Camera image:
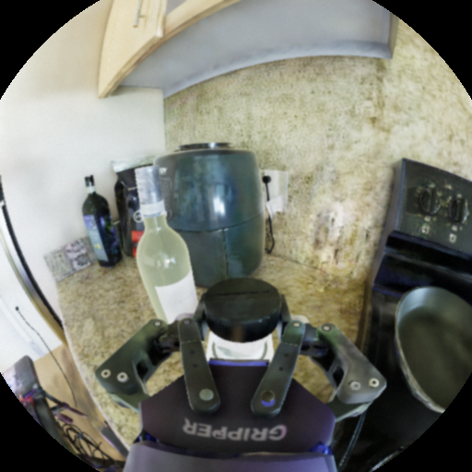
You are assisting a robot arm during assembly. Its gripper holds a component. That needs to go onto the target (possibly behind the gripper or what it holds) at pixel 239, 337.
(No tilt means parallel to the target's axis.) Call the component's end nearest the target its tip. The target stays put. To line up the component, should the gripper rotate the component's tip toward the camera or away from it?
Rotate the tip 9° away from the camera.
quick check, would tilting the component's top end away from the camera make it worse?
yes
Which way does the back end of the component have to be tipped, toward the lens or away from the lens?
Toward the lens
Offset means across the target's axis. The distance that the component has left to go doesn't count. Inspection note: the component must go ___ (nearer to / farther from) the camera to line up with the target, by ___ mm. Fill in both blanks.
Farther from, 6.6 mm
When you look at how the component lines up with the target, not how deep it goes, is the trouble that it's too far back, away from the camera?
No
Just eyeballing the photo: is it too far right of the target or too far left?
It's too far right.
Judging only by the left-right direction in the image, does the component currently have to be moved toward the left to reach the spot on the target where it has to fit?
Yes
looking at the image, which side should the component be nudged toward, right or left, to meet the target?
left
